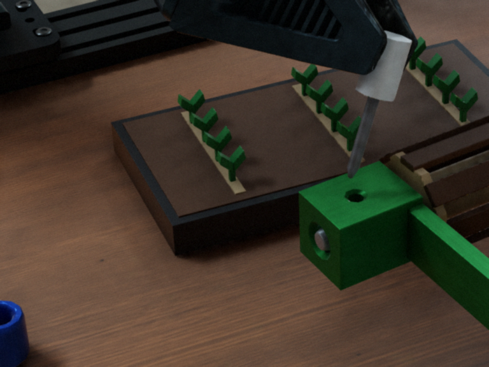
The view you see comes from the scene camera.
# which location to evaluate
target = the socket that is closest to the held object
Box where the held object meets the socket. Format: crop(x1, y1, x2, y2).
crop(300, 100, 420, 220)
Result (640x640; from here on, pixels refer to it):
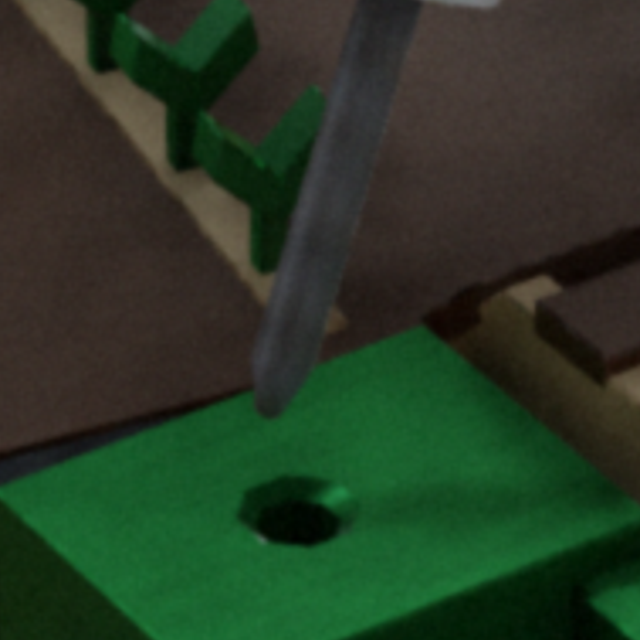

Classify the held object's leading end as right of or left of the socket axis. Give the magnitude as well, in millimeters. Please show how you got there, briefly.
Lower end at [266, 416], socket at [298, 511]
Gap along the axis ≈ 6.6 mm
Pushed straight in, it lands at [266, 495]
Its miss has a component of 31.7 px left
Scale that way ≈ 14.65 px/mm
Offset = 31.7 / 14.65 = 2.2 mm
Answer: Left, 2.2 mm

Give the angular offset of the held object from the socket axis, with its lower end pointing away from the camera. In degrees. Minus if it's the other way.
-20

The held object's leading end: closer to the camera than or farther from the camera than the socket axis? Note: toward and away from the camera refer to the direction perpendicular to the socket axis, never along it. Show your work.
Lower end at [266, 416], socket at [298, 511]
Gap along the axis ≈ 6.6 mm
Pushed straight in, it lands at [266, 495]
Its miss has a component of 15.6 px farther from the camera
Scale that way ≈ 8.57 px/mm
Offset = 15.6 / 8.57 = 1.8 mm
Answer: Farther

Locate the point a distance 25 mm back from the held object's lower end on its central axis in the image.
[369, 70]

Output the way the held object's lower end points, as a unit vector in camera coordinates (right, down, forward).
[-0.26, 0.93, 0.28]

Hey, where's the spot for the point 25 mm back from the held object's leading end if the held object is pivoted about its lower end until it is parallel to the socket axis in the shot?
[266, 105]

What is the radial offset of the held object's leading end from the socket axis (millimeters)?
2.8 mm
